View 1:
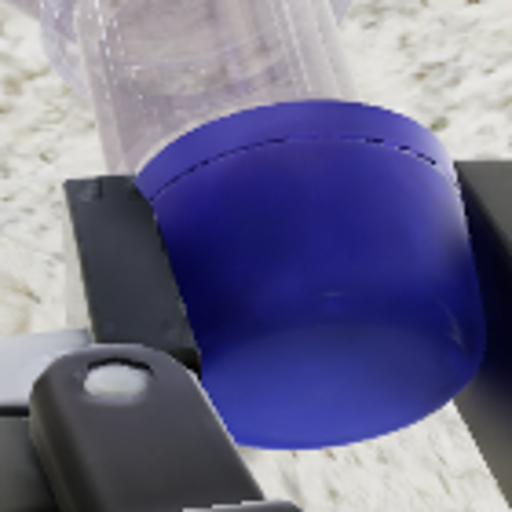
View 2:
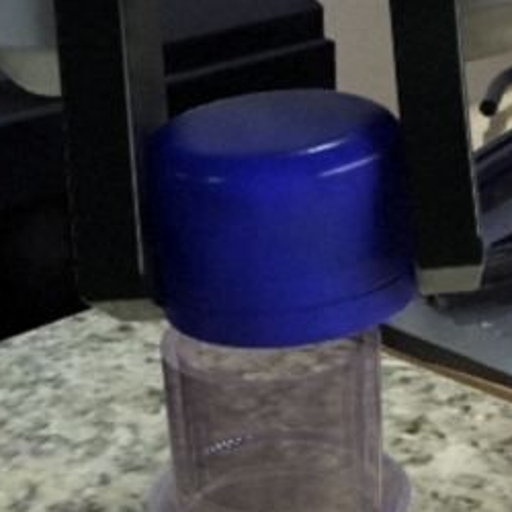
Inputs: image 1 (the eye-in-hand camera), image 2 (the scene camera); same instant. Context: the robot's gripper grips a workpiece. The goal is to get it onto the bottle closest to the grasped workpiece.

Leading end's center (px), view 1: [286, 196]
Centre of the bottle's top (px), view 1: [243, 174]
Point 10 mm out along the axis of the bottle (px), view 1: [267, 261]
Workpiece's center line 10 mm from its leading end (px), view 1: [303, 289]
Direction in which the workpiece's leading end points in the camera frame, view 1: [-0.02, -0.80, 0.60]
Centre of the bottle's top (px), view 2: [271, 338]
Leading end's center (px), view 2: [293, 291]
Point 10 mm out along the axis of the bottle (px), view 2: [266, 256]
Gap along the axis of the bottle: 4.7 mm
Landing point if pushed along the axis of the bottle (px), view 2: [295, 329]
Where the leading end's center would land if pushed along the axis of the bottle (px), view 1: [274, 155]
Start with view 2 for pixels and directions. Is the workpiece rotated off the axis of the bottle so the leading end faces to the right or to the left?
Right
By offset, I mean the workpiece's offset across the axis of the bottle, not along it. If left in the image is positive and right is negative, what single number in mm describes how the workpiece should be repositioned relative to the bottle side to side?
+2.9 mm
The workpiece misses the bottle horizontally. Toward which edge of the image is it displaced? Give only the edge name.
right
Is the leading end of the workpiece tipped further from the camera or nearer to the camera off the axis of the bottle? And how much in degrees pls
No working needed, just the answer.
1 degree further
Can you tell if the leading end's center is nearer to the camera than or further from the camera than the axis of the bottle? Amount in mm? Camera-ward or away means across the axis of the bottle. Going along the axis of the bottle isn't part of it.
2.2 mm further
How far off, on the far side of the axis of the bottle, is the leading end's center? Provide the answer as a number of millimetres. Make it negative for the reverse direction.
2.2
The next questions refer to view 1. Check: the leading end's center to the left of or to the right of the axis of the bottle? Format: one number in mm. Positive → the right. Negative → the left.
3.3
